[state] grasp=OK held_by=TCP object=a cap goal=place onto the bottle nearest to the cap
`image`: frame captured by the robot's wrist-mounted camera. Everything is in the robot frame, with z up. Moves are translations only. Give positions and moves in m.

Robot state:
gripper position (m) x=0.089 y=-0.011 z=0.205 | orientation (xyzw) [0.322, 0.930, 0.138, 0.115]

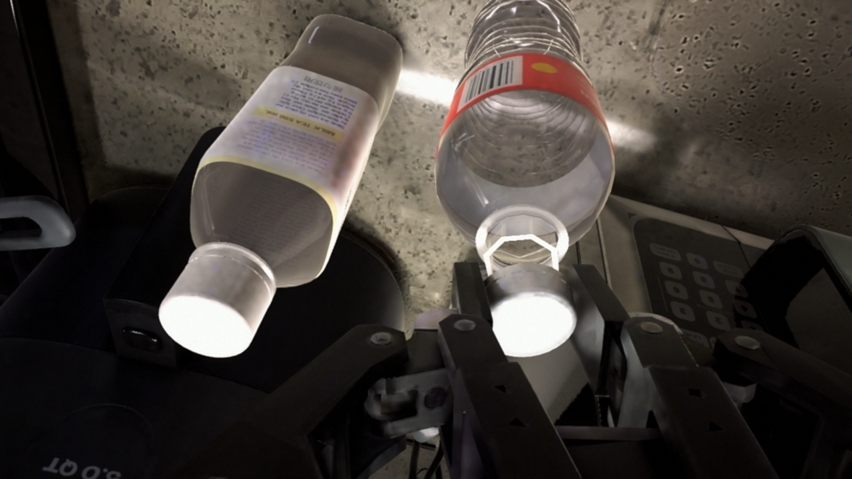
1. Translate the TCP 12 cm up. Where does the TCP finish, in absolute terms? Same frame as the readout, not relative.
x=0.089 y=-0.011 z=0.325

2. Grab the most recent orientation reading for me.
[0.322, 0.930, 0.138, 0.115]
